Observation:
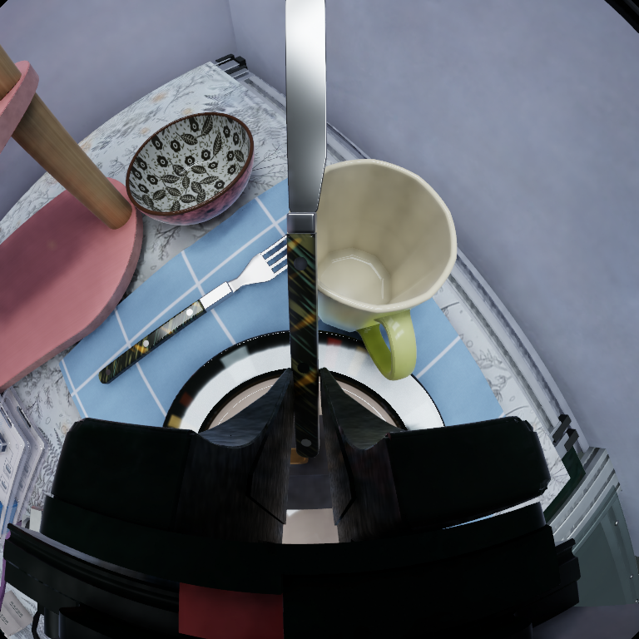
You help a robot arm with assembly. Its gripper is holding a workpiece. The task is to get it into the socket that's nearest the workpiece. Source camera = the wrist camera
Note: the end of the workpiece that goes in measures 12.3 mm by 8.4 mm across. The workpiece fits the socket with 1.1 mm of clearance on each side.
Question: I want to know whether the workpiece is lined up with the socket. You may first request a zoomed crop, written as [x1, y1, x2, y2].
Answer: [240, 360, 350, 470]
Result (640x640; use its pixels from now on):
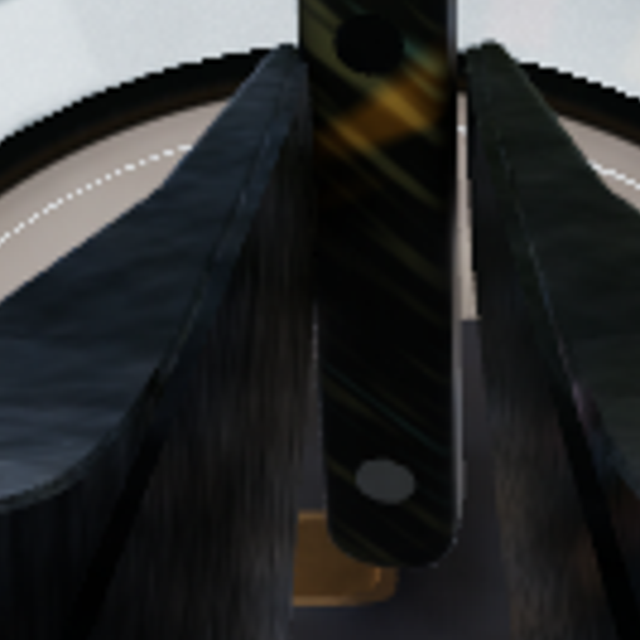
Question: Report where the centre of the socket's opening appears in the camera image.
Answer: (304, 557)
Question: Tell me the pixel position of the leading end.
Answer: (396, 544)
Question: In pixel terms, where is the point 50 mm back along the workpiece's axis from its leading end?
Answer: (380, 114)
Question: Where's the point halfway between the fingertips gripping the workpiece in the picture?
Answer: (378, 19)
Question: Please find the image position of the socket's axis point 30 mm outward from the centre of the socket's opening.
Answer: (288, 324)
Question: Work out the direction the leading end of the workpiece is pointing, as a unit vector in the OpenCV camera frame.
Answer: [0.00, 0.93, 0.37]
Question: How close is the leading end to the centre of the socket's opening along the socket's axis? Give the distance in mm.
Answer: 3.7 mm
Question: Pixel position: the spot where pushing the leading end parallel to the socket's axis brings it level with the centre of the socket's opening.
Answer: (397, 570)
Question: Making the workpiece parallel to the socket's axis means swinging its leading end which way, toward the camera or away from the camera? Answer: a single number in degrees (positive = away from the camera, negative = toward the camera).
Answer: -1
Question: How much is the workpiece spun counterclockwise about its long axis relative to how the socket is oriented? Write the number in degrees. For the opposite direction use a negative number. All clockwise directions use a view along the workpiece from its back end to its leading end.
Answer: -10
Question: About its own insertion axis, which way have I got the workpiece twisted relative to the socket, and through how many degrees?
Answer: Clockwise, through 10 degrees.
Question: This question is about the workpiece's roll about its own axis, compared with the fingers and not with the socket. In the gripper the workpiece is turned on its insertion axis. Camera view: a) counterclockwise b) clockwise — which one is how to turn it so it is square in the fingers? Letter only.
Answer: a
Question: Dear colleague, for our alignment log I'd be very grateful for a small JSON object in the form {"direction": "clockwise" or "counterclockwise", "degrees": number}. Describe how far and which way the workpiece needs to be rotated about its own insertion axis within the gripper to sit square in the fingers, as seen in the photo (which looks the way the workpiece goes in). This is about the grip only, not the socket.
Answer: {"direction": "counterclockwise", "degrees": 8}
